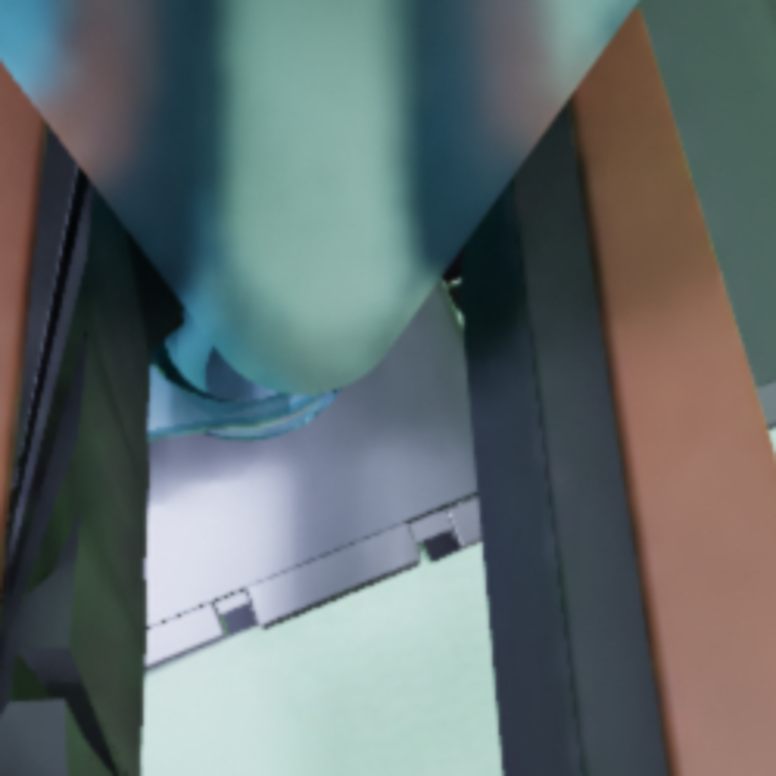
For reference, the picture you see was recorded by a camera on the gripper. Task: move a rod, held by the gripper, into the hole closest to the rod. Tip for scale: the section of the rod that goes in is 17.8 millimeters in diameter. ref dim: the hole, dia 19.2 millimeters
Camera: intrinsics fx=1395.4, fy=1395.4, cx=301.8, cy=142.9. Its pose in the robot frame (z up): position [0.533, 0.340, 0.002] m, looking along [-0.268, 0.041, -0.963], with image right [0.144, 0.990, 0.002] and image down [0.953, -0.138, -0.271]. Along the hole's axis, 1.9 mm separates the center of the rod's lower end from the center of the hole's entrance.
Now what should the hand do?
Move the rod 5.8 mm left and 0.7 mm toward the top of the picture. Then guide it straight in.
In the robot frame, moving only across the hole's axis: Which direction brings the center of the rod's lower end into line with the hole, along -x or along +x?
-x
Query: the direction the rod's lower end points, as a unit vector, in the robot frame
[-0.02, 0.01, -1.00]
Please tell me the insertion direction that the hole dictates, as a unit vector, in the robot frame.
[0.00, 0.00, -1.00]
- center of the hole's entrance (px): (236, 288)
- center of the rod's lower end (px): (303, 292)
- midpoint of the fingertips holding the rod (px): (309, 177)
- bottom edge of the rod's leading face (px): (303, 396)
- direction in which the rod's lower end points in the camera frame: [0.00, 0.25, 0.97]
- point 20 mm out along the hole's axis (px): (224, 241)
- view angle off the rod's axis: 9 deg
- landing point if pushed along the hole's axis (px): (302, 295)
